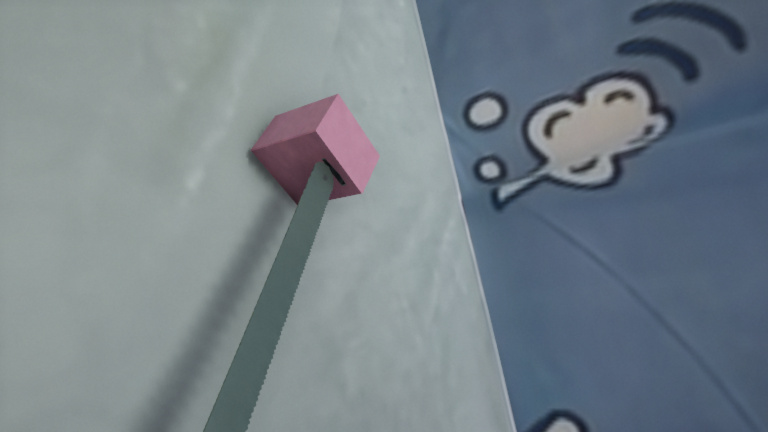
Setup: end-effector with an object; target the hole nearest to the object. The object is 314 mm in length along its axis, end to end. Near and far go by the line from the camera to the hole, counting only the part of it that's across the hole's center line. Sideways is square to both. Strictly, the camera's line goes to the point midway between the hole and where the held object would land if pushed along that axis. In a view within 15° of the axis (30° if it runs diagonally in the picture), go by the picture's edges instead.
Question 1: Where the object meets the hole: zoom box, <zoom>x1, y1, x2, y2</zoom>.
<zoom>260, 120, 390, 250</zoom>
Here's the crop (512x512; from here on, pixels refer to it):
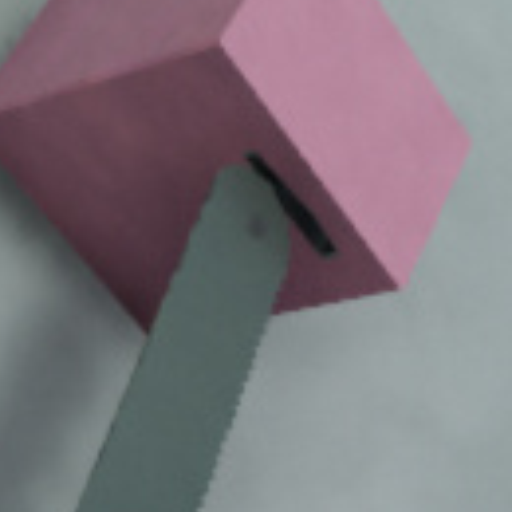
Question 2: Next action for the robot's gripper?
Swing the object's tail end 5 degrees to the left and 7 degrees further from the camera, pivoting on its leading end. Move the object 3 mm to the right and 2 mm further from the camera. Then slide it straight in.
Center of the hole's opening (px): (293, 204)
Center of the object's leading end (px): (267, 184)
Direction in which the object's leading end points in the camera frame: [0.17, -0.70, 0.69]
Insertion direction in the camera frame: [0.30, -0.73, 0.62]
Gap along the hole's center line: 1 mm
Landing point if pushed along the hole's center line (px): (272, 176)
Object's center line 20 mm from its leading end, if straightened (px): (184, 335)
